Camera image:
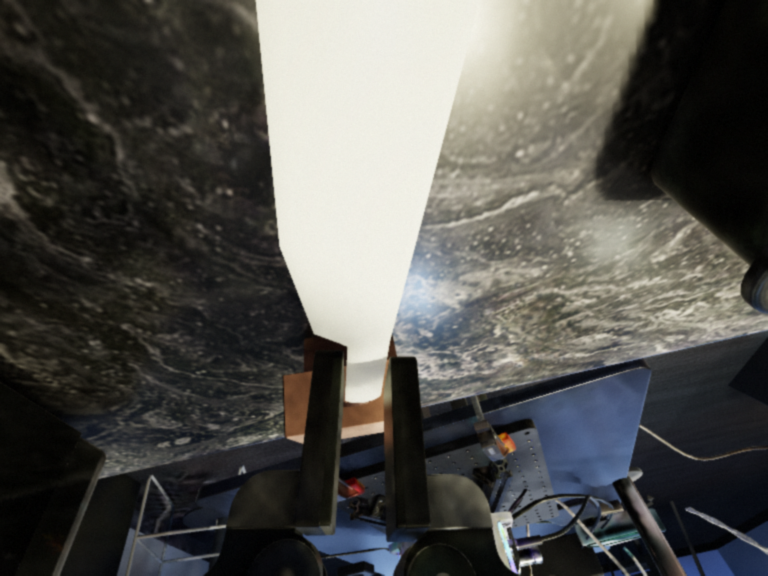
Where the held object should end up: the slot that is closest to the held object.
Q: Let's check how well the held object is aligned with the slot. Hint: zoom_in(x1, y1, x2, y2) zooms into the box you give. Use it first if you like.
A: zoom_in(310, 350, 410, 450)
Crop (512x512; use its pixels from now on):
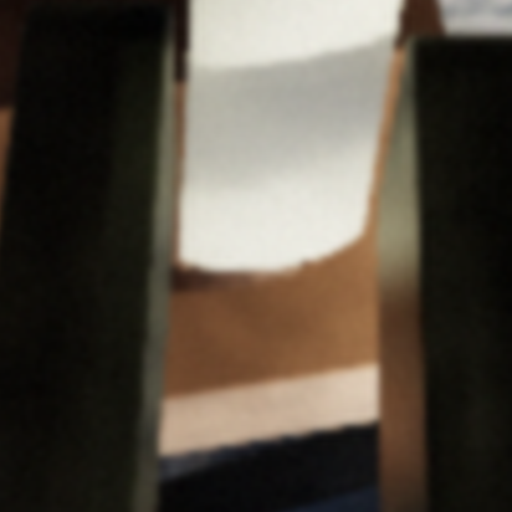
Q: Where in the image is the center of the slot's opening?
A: (224,272)
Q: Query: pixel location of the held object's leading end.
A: (273,259)
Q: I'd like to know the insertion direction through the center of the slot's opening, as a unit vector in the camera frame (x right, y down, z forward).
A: [0.01, 0.44, 0.90]
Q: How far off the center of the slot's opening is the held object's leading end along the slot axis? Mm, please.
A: Unclear from nearly end-on: roughly 12 to 29 mm. A side view would settle it.
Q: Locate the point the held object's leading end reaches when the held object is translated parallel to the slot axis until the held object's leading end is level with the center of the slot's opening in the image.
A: (285,291)
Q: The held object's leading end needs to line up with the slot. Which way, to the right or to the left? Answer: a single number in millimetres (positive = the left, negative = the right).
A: 4.9
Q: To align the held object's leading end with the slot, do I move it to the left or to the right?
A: left
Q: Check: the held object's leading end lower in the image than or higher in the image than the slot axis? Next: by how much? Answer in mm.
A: 1.5 mm lower
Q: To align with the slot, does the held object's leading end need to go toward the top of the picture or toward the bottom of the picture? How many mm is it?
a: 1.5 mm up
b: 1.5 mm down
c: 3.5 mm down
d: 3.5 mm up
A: a
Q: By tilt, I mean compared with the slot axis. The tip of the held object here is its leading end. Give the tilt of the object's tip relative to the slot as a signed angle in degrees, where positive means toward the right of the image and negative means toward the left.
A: -3°
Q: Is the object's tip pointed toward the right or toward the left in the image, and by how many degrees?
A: Toward the left, 3°
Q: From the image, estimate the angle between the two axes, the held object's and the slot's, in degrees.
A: 3
